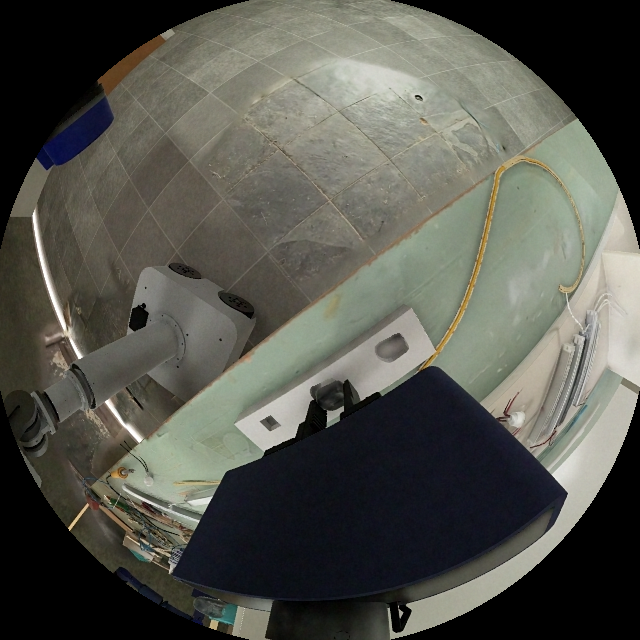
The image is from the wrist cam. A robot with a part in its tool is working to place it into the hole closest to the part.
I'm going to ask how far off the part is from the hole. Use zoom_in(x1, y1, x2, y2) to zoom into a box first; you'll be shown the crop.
zoom_in(290, 340, 390, 440)
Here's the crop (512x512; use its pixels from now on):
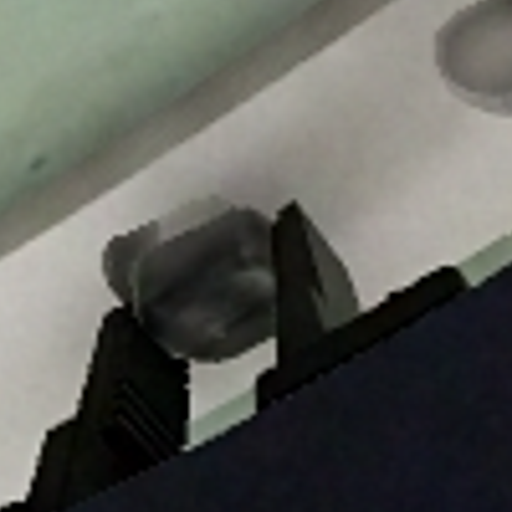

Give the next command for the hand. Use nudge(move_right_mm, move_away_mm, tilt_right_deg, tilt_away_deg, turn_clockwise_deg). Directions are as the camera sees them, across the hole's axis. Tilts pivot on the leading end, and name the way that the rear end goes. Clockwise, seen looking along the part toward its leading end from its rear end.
nudge(-4.8, 2.9, -5, -6, 0)

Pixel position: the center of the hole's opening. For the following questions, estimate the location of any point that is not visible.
(184, 264)

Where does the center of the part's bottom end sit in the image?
(212, 263)

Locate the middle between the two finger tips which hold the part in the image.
(224, 295)

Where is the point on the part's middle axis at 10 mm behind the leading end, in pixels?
(219, 300)

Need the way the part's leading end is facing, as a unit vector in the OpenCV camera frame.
[-0.07, -0.34, 0.94]

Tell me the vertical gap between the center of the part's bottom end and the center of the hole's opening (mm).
4.6

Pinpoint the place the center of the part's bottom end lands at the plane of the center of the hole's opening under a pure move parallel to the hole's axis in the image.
(212, 249)
